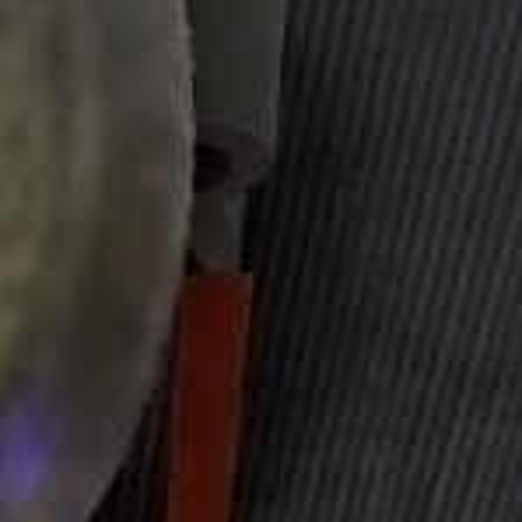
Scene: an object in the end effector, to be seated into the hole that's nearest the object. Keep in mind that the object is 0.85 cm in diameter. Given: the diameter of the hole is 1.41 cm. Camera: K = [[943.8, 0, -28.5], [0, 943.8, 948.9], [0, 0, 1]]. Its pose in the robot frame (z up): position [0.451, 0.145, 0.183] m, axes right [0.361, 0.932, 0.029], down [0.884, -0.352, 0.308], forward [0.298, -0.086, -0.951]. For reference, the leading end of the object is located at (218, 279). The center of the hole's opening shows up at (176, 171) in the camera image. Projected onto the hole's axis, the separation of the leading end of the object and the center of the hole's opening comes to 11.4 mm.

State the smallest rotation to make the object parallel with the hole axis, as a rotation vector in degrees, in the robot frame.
[-2, -6, 0]
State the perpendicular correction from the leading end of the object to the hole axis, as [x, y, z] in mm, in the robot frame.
[-2.2, -5.9, 0.5]
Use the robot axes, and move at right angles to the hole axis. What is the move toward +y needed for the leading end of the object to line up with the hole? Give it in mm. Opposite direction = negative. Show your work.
Move to the right ≈ -6.0 mm, along [0.35, 0.91, 0.23]
Move away from the viewer ≈ -1.9 mm, along [0.08, 0.21, -0.97]
y: -6.0 × 0.91 + -1.9 × 0.21 = -5.9 mm
So: -5.9
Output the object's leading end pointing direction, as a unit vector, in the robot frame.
[-0.93, 0.35, 0.11]
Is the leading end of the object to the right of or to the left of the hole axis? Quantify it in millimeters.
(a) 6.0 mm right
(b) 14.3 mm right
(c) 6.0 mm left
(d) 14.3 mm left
a
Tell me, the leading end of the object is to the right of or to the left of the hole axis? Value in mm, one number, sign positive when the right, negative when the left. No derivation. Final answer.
+6.0
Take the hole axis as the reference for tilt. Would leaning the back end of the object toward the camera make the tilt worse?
No
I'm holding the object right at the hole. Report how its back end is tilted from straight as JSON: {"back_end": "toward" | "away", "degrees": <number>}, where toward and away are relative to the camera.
{"back_end": "away", "degrees": 6}
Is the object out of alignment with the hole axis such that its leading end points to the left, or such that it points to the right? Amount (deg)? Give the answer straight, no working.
Right, 1°
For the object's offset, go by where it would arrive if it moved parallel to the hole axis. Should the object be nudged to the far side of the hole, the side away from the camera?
No
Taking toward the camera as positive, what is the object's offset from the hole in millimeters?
-1.9 mm
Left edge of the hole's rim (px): (119, 177)
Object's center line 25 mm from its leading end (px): (199, 492)
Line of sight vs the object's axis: 79°
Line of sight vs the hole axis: 69°
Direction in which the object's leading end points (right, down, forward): [0.00, -0.91, -0.41]
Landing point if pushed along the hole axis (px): (225, 173)
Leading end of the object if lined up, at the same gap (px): (171, 278)
